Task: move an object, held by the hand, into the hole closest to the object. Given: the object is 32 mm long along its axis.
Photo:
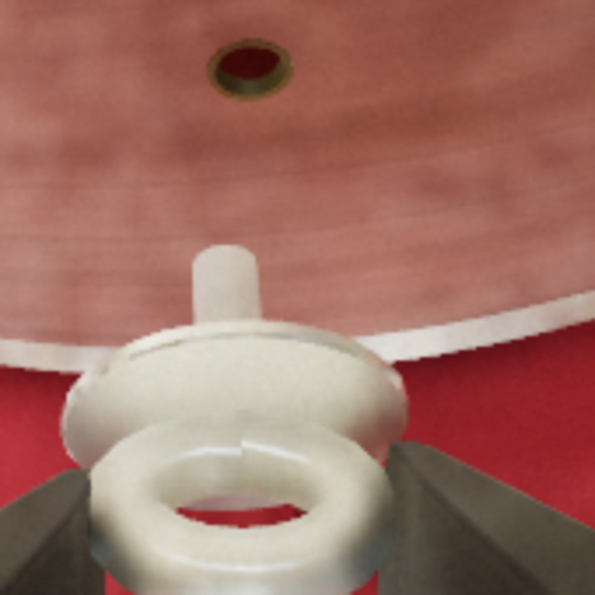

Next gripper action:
Swing the object's rear end 5 deg further from the camera, pivoting on its leading end. Move the object 3.0 mm to the right and 2.6 mm nearer to the camera. Then slide it straight in.
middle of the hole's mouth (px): (250, 72)
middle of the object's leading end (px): (224, 265)
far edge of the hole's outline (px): (250, 95)
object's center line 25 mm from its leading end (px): (241, 531)
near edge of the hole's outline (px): (249, 49)
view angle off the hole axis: 49 deg
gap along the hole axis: 19.1 mm
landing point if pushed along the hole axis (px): (219, 93)
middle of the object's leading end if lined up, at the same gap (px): (258, 247)
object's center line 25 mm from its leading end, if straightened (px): (233, 543)
